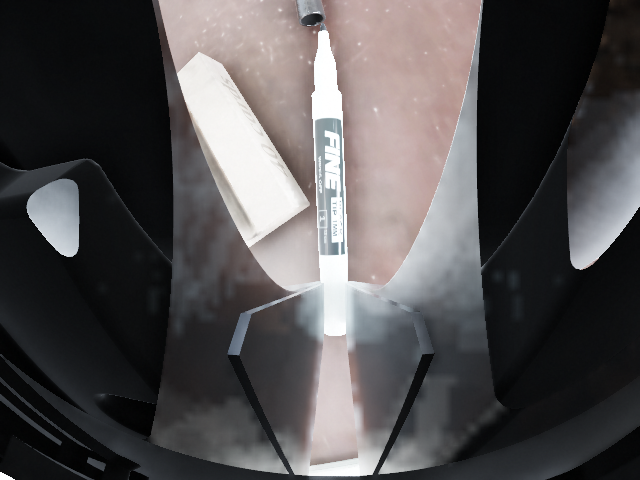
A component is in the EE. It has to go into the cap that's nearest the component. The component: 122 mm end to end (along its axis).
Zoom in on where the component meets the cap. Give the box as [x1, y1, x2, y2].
[280, 0, 380, 100]
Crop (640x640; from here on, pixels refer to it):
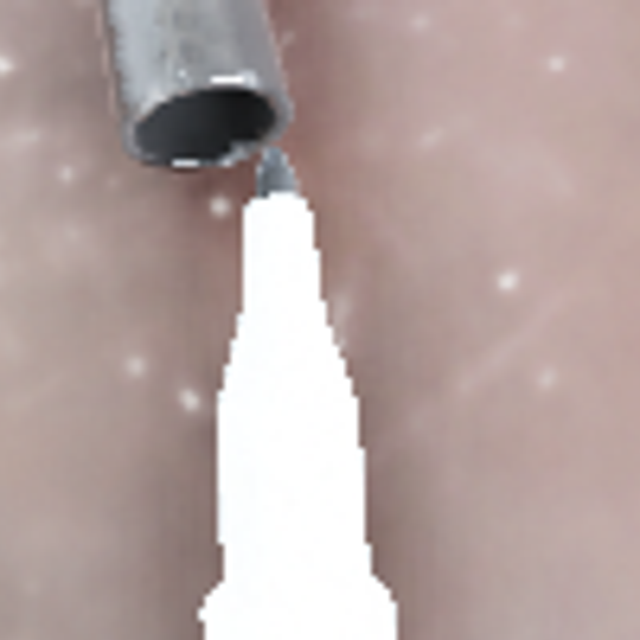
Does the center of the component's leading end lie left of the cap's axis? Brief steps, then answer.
Leading end at x=273, y=146, cap at x=206, y=128
Gap along the axis ≈ 2.3 mm
Pushed straight in, it lands at x=267, y=118
Its miss has a component of 61.5 px right
Scale that way ≈ 15.75 px/mm
Offset = 61.5 / 15.75 = 3.9 mm
Answer: No
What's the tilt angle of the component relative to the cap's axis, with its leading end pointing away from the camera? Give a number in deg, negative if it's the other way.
4
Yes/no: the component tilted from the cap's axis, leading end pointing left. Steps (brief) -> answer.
Leading end at x=273, y=146
30 mm back along its center line: x=295, y=551
If it were straight, that would be at x=362, y=557
The difference has a component of 64.9 px left
At about 16.91 px/mm, that's 64.9 / 16.91 = 3.8 mm
Its back end leans asin(3.8 / 30) = 7° that way, so its leading end points right
Answer: No
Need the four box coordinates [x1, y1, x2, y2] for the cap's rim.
[135, 91, 276, 164]
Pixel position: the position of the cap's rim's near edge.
x=197, y=93
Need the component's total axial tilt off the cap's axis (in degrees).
9 deg
